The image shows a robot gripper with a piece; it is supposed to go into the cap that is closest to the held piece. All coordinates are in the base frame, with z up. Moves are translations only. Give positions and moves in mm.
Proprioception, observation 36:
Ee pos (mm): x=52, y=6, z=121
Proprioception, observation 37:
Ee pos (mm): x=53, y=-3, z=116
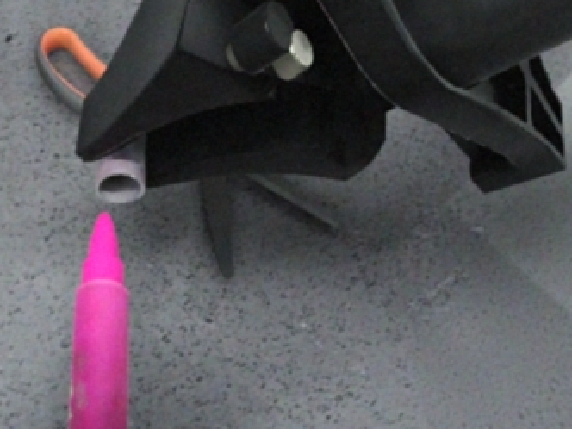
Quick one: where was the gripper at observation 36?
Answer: x=52, y=6, z=121
